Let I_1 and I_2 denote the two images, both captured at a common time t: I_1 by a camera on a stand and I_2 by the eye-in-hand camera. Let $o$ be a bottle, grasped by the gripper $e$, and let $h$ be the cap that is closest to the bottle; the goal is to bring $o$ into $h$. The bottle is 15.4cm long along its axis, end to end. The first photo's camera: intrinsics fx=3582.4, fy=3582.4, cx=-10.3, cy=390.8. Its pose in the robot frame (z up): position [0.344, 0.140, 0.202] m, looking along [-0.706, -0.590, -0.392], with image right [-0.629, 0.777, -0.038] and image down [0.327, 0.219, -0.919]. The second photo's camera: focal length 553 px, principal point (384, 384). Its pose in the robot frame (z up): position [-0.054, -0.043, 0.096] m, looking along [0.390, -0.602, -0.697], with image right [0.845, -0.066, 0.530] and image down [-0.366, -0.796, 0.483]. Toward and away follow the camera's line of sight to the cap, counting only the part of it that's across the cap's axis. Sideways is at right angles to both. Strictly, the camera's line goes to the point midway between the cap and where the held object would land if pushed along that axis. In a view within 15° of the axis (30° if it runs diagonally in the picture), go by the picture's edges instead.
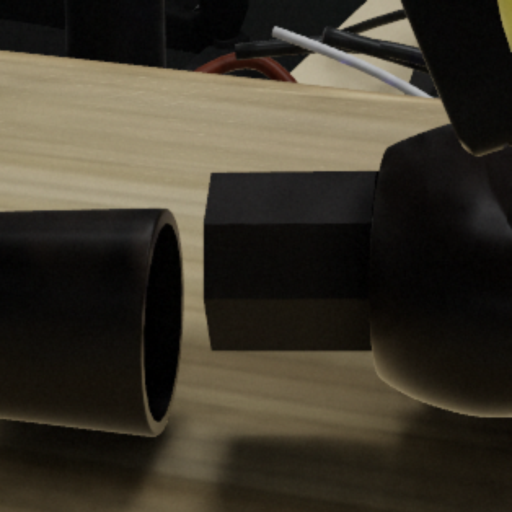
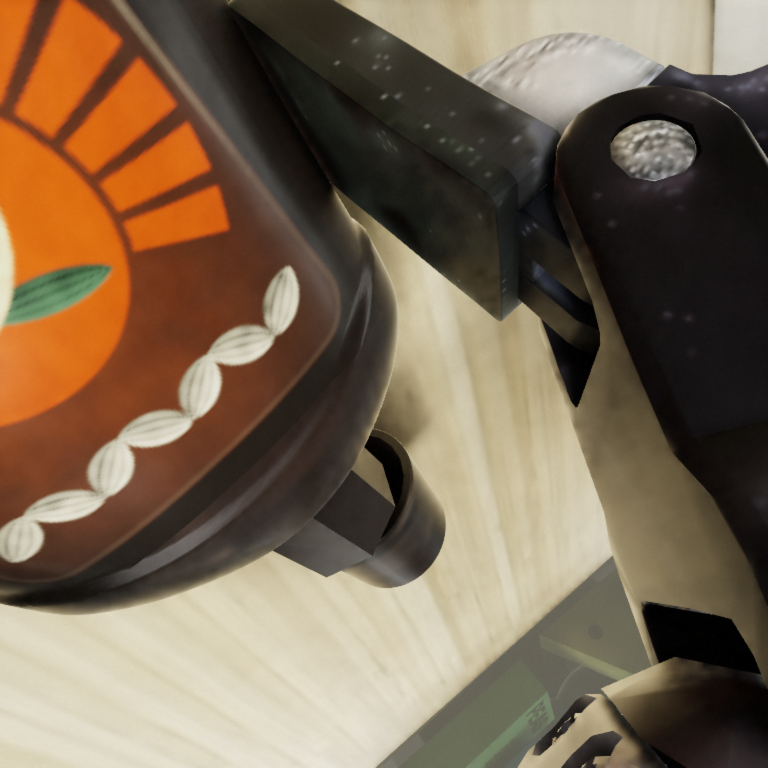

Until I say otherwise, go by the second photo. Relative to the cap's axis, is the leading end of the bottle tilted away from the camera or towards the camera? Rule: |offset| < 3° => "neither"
neither

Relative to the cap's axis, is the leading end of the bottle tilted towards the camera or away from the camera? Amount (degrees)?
away, 2°

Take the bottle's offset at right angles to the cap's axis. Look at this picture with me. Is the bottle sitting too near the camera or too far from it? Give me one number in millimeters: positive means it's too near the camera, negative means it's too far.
+7.3 mm

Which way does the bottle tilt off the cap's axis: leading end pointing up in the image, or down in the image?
up

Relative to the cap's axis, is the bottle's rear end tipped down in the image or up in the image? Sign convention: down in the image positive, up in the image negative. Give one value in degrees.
3

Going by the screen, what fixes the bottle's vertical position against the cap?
Bring it higher
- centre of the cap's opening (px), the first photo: (163, 322)
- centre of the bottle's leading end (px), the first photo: (216, 261)
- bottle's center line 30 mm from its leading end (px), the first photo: (436, 260)
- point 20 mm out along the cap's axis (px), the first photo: (307, 330)
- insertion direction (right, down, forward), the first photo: [-0.97, -0.05, 0.23]
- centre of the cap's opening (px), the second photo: (346, 488)
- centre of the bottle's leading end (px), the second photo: (336, 510)
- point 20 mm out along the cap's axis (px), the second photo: (298, 445)
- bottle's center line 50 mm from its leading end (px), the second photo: (153, 383)
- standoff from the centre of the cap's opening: 7.0 mm
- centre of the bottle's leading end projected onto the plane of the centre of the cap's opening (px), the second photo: (352, 523)
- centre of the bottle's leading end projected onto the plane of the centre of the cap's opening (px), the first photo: (166, 259)

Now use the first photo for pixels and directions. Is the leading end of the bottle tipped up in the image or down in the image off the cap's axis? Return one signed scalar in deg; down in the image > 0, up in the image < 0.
3

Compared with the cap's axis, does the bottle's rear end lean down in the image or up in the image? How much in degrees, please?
up, 3°
